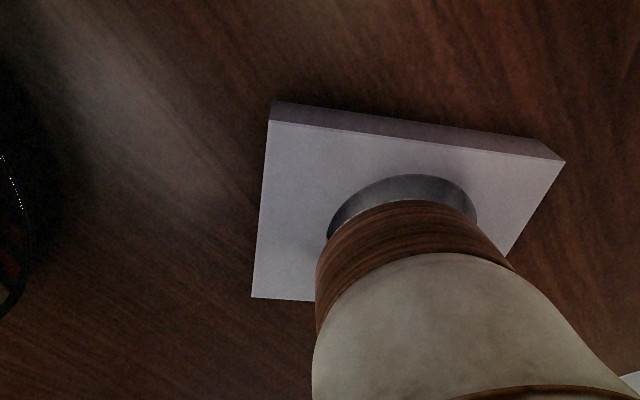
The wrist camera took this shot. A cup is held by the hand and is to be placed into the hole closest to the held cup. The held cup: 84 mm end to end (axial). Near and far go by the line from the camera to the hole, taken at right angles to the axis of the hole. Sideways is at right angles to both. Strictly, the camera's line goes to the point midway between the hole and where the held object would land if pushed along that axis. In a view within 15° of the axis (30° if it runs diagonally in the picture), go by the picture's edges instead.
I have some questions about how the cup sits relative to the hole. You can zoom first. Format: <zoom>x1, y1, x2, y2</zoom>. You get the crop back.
<zoom>230, 30, 600, 400</zoom>
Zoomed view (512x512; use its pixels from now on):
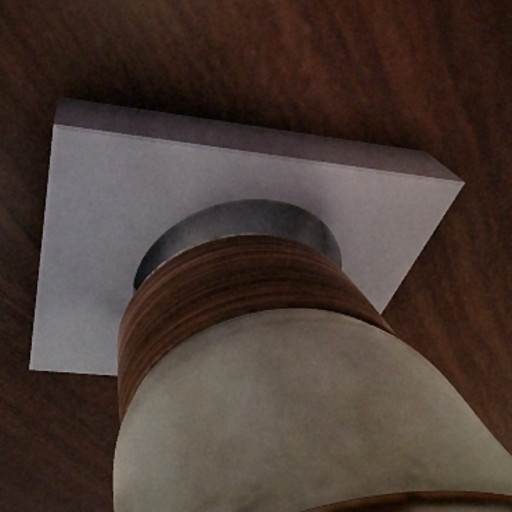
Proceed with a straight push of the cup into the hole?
No. Swing the cup's back end 8° away from the camera, pivoting on its leading end. Shift the cup 5.2 mm right and 8.5 mm away from the camera. Then slide it straight in.
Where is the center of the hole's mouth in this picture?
(236, 289)
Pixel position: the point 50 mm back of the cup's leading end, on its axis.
(289, 478)
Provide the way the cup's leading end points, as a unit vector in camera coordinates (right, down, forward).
[-0.04, -0.45, 0.89]
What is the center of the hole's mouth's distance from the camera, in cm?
17.5 cm
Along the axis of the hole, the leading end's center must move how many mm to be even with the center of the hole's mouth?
24.1 mm
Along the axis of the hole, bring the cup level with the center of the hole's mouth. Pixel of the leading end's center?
(215, 276)
